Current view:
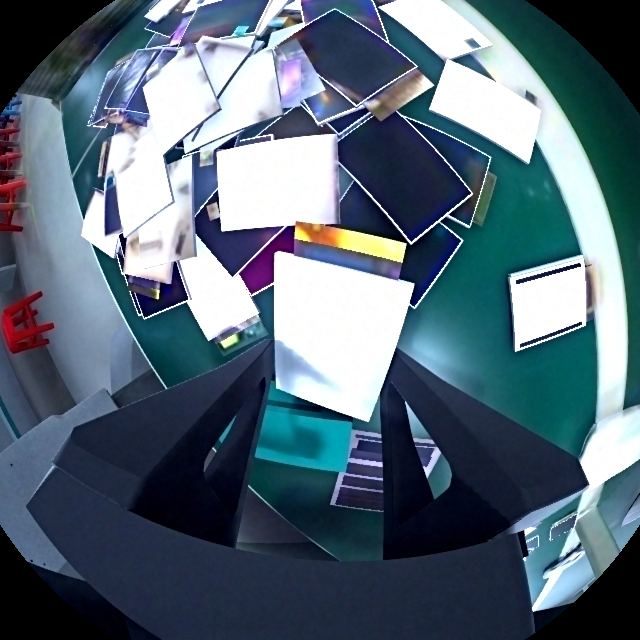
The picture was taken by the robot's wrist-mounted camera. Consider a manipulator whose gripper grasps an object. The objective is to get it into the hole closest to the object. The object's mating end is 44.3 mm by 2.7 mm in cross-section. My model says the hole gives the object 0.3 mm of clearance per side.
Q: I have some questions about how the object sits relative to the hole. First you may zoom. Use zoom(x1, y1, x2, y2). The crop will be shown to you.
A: zoom(150, 150, 500, 500)
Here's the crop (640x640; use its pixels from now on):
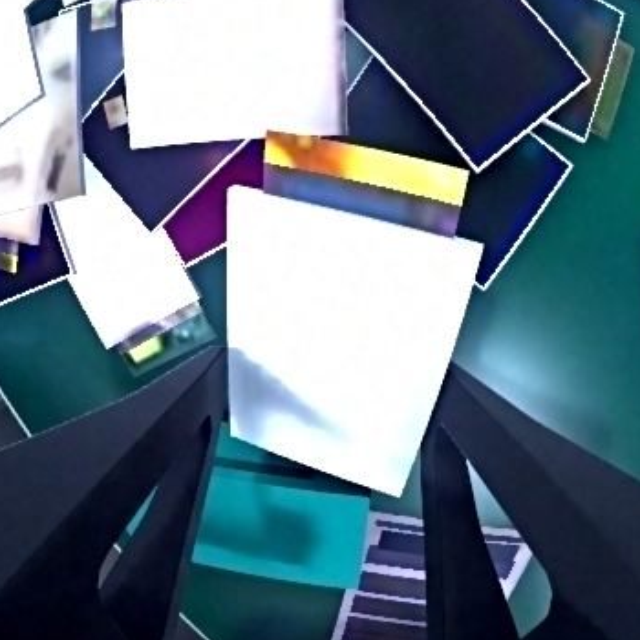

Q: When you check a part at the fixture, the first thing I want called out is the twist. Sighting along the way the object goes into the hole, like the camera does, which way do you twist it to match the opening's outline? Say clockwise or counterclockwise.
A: counterclockwise

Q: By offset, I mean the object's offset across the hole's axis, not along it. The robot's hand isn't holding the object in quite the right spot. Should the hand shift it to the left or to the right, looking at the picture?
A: It should shift it to the left.

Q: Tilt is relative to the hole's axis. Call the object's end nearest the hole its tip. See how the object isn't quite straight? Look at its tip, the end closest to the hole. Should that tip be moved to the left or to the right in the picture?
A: Right

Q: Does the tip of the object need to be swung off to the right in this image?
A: Yes.

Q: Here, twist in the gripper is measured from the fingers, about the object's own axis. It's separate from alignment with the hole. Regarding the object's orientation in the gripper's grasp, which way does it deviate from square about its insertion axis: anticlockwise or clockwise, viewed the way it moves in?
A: Clockwise

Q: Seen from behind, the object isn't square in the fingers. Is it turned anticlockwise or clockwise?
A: clockwise

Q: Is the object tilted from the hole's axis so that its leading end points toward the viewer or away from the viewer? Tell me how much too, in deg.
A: 1.4 deg away

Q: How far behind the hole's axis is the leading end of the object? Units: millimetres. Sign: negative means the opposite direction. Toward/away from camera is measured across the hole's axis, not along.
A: -11.7
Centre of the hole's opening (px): x=233, y=463
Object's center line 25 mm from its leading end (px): x=325, y=388
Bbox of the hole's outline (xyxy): [156, 446, 316, 480]
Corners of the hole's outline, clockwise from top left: x=161, y=446, x=316, y=470, x=314, y=480, x=156, y=455
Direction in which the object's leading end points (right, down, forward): [-0.09, 0.83, 0.55]

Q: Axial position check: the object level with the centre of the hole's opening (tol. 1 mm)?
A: No
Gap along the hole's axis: 10.6 mm
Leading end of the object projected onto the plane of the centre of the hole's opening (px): x=314, y=488
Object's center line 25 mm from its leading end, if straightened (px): x=311, y=388
